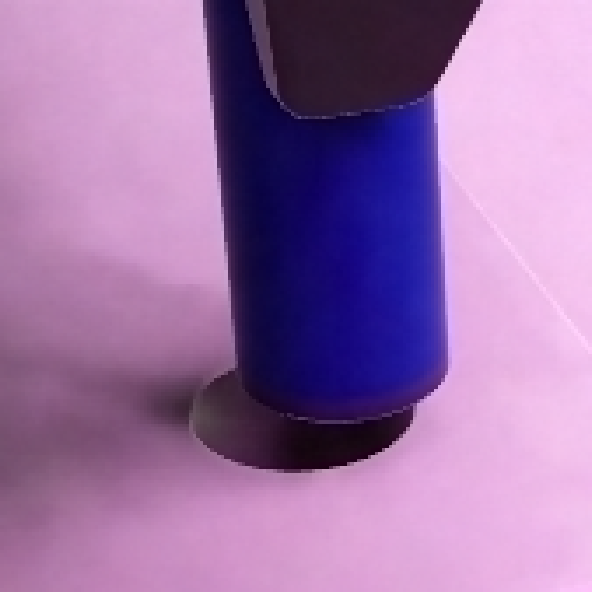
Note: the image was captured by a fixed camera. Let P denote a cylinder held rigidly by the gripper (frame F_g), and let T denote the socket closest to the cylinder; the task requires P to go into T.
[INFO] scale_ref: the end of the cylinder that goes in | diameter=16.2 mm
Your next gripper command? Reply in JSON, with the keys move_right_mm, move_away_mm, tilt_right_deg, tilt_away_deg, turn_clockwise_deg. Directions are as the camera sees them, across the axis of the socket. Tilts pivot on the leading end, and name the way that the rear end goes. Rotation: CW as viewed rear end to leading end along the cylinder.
{"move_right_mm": -3.3, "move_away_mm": 0.9, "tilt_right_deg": 0, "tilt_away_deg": 0, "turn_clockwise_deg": 0}
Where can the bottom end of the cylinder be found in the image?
(344, 369)
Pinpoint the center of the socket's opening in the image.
(303, 409)
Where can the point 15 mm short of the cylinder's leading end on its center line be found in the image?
(333, 199)
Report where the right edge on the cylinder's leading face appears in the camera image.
(450, 363)
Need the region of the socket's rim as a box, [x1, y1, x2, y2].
[192, 352, 413, 468]
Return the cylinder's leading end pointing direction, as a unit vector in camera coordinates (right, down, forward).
[-0.07, 0.83, 0.55]
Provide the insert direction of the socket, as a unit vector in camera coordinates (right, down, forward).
[-0.08, 0.83, 0.55]
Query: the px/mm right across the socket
13.2
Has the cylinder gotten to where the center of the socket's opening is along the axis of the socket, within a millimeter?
No
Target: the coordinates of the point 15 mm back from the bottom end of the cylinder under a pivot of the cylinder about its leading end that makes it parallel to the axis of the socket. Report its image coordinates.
(335, 198)
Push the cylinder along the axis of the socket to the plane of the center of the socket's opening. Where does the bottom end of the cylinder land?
(346, 413)
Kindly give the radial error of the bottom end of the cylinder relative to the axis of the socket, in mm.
3.4
